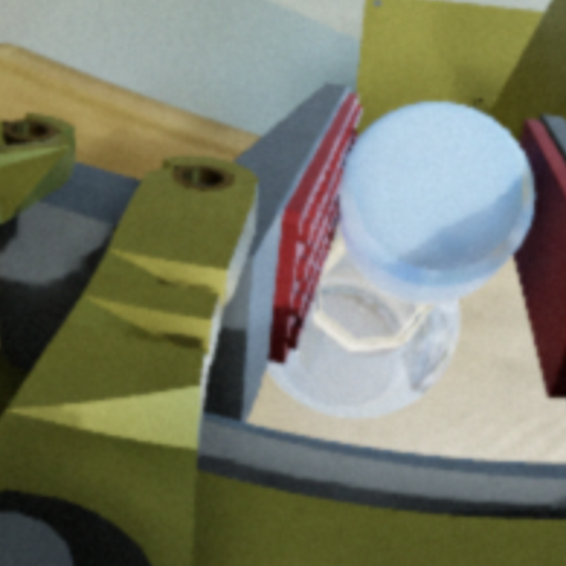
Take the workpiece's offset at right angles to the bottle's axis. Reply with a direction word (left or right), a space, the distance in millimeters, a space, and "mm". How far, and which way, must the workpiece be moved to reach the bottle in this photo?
left 8.4 mm

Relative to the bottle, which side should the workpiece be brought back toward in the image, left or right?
Left

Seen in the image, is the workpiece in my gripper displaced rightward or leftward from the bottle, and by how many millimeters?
Rightward, 8.4 mm

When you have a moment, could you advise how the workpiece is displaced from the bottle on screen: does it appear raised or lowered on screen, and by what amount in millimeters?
Raised, 9.6 mm

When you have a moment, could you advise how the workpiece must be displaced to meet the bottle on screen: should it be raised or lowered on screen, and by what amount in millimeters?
Lowered, 9.6 mm

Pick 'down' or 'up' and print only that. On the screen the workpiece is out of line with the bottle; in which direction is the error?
up

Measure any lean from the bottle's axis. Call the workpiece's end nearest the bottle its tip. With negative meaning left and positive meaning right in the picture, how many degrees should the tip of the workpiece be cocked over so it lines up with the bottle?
-4.8°
